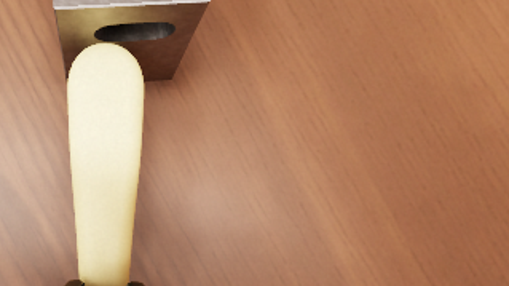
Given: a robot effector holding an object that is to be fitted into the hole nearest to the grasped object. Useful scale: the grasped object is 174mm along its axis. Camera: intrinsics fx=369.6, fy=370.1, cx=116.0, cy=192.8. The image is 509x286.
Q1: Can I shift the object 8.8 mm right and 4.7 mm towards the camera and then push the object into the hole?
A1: No. Swing the object's back end 5° right, pivoting on its leading end. Then make that move, and slide it straight in.
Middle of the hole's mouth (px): (135, 32)
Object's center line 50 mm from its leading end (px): (105, 212)
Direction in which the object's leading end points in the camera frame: [0.00, -0.99, 0.12]
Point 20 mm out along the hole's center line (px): (142, 99)

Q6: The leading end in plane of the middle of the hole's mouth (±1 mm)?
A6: Yes
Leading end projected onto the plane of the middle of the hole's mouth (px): (106, 44)
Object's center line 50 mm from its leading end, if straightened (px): (122, 211)
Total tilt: 5°
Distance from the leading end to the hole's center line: 10.0 mm
